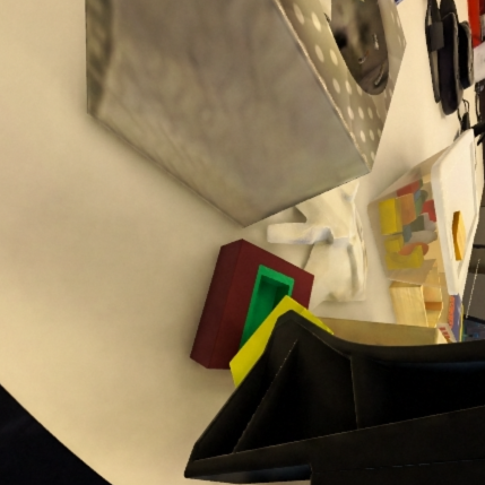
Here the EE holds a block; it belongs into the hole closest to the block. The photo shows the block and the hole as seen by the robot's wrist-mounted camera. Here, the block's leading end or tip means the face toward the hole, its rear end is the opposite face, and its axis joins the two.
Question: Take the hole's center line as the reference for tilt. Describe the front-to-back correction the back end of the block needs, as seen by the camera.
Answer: Leaning away from the camera
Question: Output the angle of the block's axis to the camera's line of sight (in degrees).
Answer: 32.3
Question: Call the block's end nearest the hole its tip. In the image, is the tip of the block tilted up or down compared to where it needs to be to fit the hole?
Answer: up
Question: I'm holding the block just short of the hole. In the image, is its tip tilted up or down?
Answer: Up
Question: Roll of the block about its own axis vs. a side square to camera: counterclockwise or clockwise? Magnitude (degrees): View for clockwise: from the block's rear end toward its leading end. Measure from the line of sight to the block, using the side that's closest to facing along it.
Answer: 16.7 degrees counterclockwise
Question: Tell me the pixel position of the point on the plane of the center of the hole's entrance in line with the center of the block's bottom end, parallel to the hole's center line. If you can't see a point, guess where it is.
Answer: (254,333)
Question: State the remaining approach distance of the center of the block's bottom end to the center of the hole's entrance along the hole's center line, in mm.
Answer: 25.0 mm
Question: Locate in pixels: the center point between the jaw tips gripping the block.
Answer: (303,325)
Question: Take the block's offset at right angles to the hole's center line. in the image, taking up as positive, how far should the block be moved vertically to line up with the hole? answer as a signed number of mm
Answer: +17.0 mm
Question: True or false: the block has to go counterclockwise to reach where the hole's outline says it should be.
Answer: True.
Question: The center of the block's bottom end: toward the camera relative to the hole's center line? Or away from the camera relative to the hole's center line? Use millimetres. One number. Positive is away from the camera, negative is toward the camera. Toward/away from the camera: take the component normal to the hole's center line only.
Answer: -9.7
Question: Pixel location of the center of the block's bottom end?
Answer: (273,338)
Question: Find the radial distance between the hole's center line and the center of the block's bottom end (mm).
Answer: 19.5
